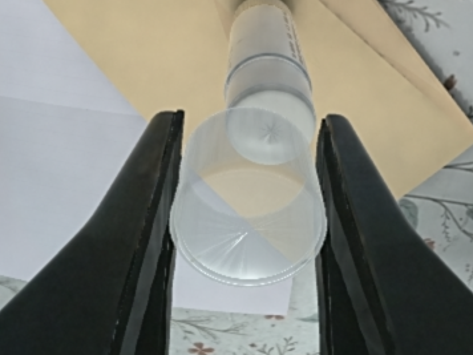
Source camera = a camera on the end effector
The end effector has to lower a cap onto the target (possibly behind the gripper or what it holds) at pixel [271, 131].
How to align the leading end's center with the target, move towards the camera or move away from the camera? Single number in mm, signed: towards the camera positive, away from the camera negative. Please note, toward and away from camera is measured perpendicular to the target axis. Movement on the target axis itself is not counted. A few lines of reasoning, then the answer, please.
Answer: Leading end at (247, 165), target at (271, 131)
Gap along the axis ≈ 27.3 mm
Pushed straight on, it lands at (247, 107)
Its miss has a component of 24.8 px towards the camera
Scale that way ≈ 3.54 px/mm
Offset = 24.8 / 3.54 = 7.0 mm
So: -7.0
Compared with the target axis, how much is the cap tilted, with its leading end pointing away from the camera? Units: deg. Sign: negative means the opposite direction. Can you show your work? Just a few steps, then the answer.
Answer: If it were straight, the cap would be seen about 32° from end-on
It's seen about 26° from end-on
Its tail end leans 32 - 26 = 6° towards the camera, so its leading end points away from the camera
So: 6
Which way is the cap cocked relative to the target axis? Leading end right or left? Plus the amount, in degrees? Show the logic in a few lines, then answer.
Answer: Leading end at (247, 165)
20 mm back along its center line: (248, 215)
If it were straight, that would be at (247, 224)
The difference has a component of 1.1 px right
At about 5.99 px/mm, that's 1.1 / 5.99 = 0.2 mm
Its tail end leans asin(0.2 / 20) = 1° that way, so its leading end points left
So: 1 degree left
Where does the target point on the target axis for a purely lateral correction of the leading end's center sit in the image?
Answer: (276, 192)
